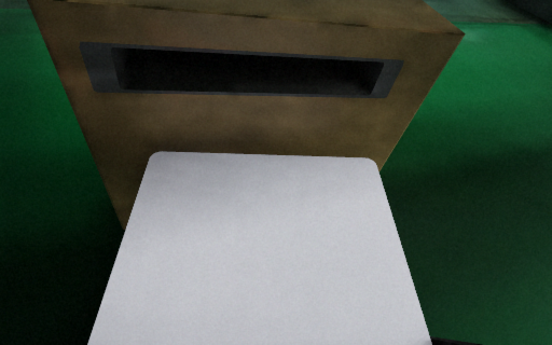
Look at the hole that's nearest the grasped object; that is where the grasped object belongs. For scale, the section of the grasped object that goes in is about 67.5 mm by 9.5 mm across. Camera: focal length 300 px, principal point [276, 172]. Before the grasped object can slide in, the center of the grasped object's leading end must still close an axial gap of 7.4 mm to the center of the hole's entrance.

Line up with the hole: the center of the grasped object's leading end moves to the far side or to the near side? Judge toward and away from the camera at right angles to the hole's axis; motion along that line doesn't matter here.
near side
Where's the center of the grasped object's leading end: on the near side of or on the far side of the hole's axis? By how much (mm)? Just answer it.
far side, 26.0 mm
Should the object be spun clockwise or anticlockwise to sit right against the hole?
clockwise
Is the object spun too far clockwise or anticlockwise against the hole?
anticlockwise
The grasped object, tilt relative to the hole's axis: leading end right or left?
right
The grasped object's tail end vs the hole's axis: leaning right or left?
left
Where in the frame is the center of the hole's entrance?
[260, 75]
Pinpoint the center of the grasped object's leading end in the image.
[265, 163]
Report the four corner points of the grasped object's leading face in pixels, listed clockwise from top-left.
[153, 149], [373, 156], [364, 176], [160, 170]
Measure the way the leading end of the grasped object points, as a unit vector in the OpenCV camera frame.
[-0.02, -0.77, 0.63]
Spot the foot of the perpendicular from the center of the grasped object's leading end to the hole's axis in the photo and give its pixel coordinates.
[265, 91]
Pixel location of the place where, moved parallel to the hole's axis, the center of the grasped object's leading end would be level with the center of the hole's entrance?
[261, 147]
